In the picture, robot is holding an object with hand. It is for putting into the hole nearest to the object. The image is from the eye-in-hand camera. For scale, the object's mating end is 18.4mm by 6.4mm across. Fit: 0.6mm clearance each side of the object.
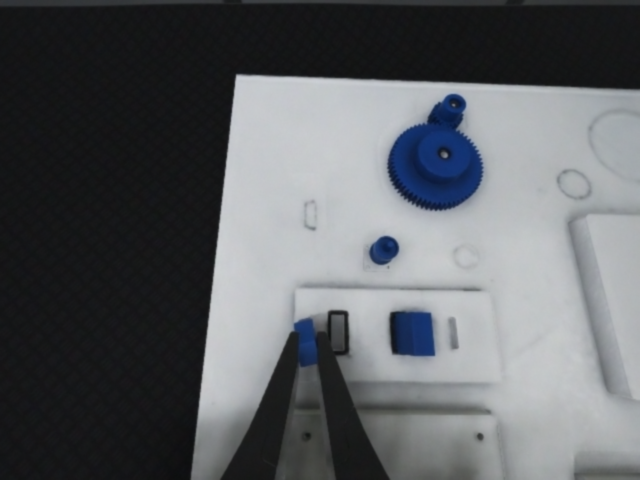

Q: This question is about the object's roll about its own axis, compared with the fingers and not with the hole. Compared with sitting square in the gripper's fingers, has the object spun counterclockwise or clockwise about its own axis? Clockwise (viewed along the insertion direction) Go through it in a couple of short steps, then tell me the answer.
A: Across its leading end, its midline runs from (302, 337) to (314, 334)
Square in the fingers, that would run from (302, 335) to (314, 335)
So it's rolled about 15° counterclockwise
Final answer: Counterclockwise

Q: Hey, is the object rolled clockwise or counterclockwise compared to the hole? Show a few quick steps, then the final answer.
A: Across its leading end, its midline runs from (302, 337) to (314, 334)
Matched to the hole, that would run from (302, 335) to (314, 335)
So it's rolled about 15° counterclockwise
Final answer: Counterclockwise

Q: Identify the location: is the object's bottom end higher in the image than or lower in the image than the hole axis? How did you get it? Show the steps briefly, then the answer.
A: Leading end at (308, 335), hole at (337, 332)
Gap along the axis ≈ 9.9 mm
Pushed straight in, it lands at (308, 334)
Its miss has a component of 2.3 px down in the image
Scale that way ≈ 1.87 px/mm
Offset = 2.3 / 1.87 = 1.2 mm
Final answer: Lower

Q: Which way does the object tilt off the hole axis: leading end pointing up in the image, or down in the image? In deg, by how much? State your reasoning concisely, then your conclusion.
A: Leading end at (308, 335)
20 mm back along its center line: (308, 348)
If it were straight, that would be at (308, 337)
The difference has a component of 10.9 px down in the image
At about 2.32 px/mm, that's 10.9 / 2.32 = 4.7 mm
Its tail end leans asin(4.7 / 20) = 14° that way, so its leading end points up in the image
Final answer: 14 degrees up
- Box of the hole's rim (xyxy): [331, 314, 344, 351]
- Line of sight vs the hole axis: 6 degrees
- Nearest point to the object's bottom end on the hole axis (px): (339, 333)
